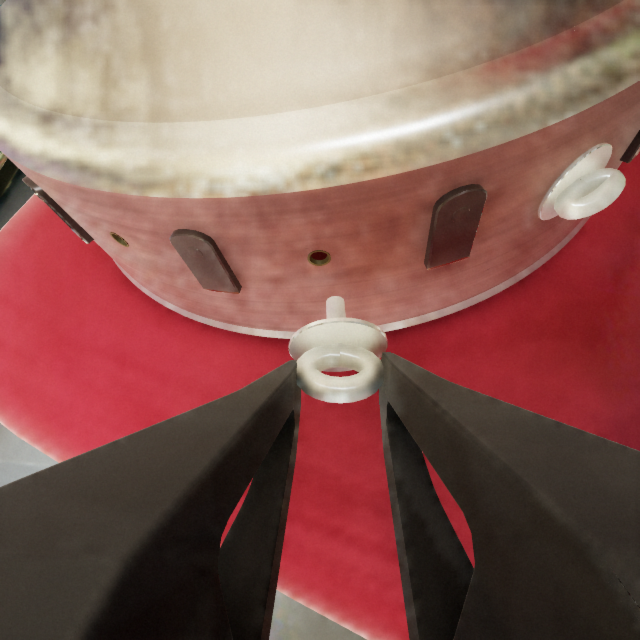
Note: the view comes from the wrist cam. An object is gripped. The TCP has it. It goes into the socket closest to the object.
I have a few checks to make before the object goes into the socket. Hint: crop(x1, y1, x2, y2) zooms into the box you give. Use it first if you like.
crop(210, 190, 460, 440)
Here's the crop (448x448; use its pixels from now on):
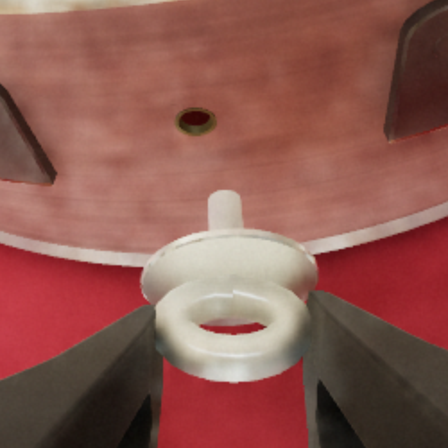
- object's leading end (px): (224,200)
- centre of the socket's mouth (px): (195,123)
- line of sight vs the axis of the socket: 50.4 deg
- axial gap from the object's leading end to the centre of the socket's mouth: 19.1 mm
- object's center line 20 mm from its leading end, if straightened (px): (227,311)
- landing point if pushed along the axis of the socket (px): (221,112)

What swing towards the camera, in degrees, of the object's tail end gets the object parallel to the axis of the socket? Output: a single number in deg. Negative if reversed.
-5.2

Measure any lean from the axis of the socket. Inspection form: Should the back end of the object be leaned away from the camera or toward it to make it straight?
The back end should be leaned 5.2° away from the camera.

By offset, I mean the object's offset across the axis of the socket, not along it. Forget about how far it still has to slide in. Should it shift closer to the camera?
No

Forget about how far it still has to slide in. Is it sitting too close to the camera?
Yes

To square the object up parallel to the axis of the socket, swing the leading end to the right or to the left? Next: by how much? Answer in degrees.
1.2 deg right

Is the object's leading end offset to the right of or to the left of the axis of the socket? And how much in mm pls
4.8 mm right

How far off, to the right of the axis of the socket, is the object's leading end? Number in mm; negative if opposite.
4.8
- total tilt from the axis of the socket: 5.3 deg
